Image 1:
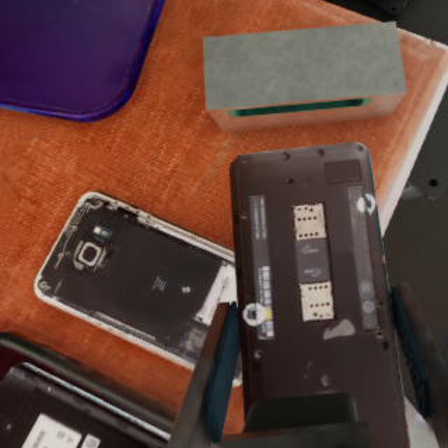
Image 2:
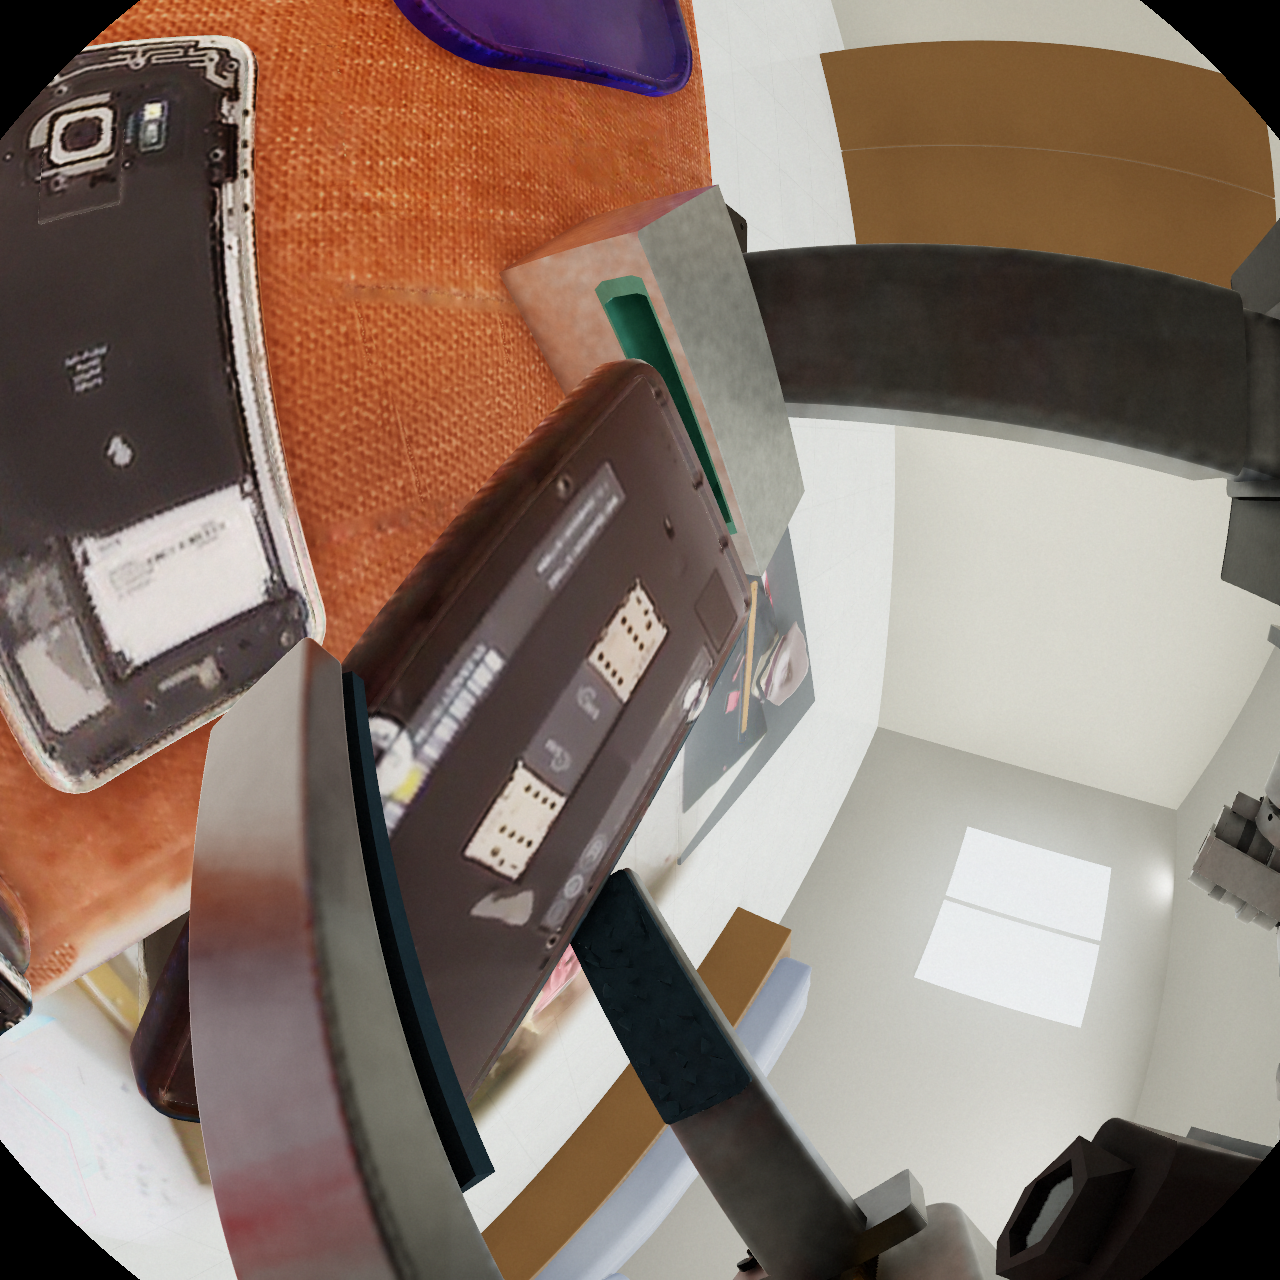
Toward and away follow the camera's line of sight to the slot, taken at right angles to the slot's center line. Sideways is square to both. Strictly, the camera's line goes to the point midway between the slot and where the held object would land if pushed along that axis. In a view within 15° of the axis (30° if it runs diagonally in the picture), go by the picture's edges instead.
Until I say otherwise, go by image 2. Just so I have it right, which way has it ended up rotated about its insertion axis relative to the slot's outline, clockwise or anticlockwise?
Anticlockwise

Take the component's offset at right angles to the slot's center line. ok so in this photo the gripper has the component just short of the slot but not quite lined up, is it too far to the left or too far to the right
too far to the right

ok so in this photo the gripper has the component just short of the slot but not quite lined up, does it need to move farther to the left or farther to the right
farther to the left

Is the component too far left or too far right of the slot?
right

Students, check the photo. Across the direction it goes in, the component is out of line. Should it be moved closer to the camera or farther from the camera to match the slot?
Farther

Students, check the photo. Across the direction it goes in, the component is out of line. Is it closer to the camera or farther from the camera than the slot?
Closer
